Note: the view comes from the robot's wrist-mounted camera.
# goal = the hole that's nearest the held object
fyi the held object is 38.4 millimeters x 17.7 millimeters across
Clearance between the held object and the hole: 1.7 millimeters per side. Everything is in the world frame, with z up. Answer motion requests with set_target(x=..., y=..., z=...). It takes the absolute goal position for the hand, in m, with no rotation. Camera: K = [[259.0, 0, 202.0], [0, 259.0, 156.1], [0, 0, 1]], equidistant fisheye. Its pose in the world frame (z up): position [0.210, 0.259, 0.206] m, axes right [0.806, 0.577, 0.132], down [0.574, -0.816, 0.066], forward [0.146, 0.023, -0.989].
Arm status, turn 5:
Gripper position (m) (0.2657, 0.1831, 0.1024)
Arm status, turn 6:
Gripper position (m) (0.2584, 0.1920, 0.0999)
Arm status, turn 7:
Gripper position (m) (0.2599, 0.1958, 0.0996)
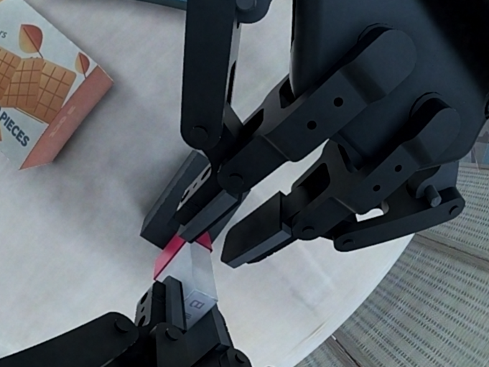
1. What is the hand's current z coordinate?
0.0996
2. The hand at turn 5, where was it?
(0.2657, 0.1831, 0.1024)
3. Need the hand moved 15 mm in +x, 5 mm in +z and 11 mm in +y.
set_target(x=0.2749, y=0.2068, z=0.1046)
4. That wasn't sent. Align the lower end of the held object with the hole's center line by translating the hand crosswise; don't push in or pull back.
set_target(x=0.2541, y=0.2231, z=0.0996)
